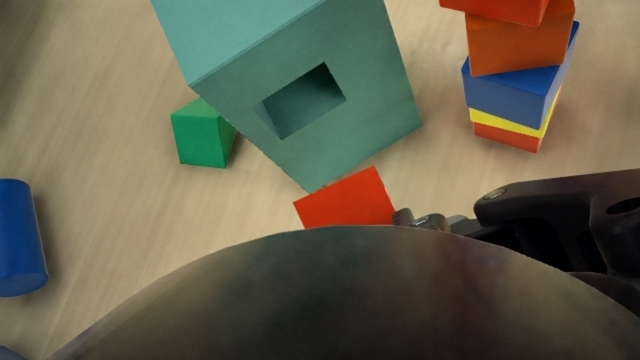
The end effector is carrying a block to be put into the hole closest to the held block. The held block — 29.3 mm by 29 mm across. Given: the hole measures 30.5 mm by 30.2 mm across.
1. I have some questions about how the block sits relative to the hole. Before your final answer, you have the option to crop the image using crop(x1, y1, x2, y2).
crop(110, 10, 400, 300)
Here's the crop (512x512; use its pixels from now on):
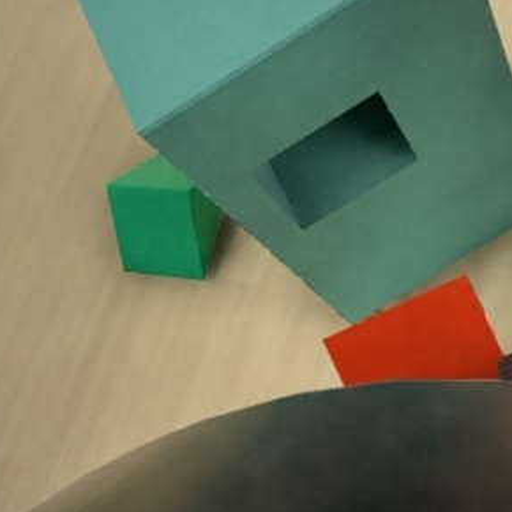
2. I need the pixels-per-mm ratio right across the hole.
4.7
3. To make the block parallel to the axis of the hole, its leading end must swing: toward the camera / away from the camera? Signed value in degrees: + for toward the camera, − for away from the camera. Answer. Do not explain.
-0.1
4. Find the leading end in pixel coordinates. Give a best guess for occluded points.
[411, 330]
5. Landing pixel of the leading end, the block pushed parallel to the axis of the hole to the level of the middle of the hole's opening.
[331, 182]
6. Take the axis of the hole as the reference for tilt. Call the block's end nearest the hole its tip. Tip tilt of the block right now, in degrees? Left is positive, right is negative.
-6.0°
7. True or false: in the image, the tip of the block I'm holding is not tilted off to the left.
True
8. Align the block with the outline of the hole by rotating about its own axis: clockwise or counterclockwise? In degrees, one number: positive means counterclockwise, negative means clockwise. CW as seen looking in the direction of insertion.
1.9
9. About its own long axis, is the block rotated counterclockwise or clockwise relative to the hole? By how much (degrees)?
Clockwise, 1.9°
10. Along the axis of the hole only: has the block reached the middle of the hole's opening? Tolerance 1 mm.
No
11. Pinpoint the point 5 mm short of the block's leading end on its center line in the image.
[420, 352]
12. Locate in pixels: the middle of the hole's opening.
[338, 166]
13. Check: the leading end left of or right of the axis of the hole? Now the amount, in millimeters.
Left, 3.0 mm
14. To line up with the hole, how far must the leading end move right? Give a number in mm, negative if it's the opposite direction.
3.0
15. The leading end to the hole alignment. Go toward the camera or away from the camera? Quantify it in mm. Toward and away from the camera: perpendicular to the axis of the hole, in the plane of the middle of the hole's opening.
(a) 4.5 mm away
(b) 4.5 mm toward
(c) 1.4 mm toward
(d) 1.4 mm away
b
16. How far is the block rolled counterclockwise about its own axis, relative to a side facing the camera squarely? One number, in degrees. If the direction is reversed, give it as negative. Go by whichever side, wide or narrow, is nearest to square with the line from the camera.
6.1
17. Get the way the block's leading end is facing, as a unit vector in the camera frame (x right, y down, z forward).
[-0.33, -0.85, 0.41]
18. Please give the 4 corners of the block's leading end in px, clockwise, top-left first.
[321, 338], [465, 273], [491, 322], [365, 378]
